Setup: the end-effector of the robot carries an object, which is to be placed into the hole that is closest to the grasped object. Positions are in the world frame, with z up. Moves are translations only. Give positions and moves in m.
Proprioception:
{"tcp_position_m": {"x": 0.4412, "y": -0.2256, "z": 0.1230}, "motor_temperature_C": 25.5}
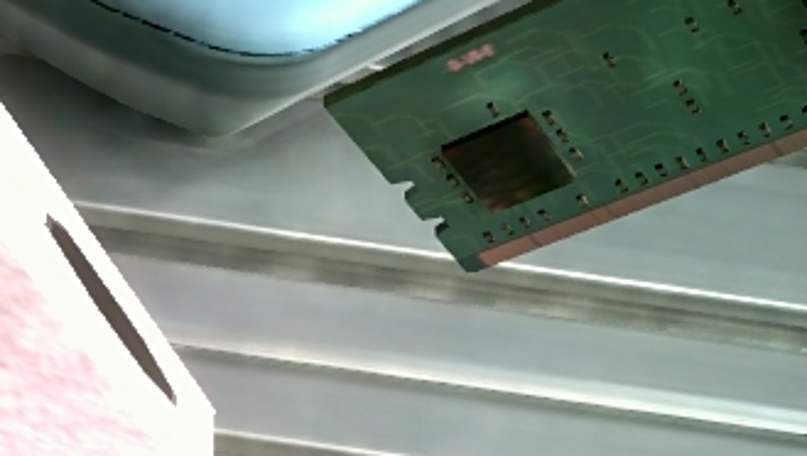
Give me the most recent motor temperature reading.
25.5 C
